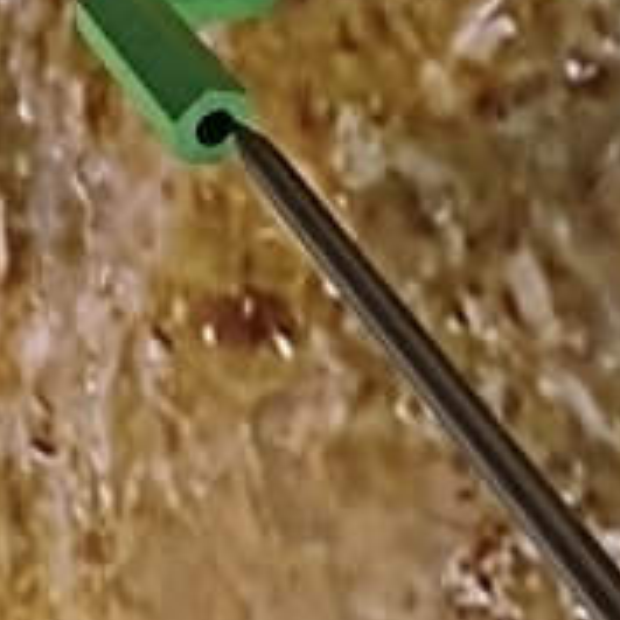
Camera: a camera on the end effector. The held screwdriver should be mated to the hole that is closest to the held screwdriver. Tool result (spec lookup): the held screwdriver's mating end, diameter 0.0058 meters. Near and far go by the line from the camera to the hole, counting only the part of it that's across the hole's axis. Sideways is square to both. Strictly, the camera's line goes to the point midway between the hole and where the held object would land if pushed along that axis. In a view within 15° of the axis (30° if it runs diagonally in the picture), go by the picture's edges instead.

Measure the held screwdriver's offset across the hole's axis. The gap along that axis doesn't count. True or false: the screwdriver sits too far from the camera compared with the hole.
False
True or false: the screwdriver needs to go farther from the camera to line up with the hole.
True
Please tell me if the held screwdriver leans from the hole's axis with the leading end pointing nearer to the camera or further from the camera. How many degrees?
8 deg nearer
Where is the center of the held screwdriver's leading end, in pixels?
[232, 122]
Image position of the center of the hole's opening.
[214, 127]
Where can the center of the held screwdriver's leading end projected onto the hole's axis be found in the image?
[224, 139]
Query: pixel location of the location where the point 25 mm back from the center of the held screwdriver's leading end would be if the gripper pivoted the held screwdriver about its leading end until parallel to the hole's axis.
[307, 210]
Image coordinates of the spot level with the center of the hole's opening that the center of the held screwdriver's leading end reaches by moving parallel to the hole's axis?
[222, 110]
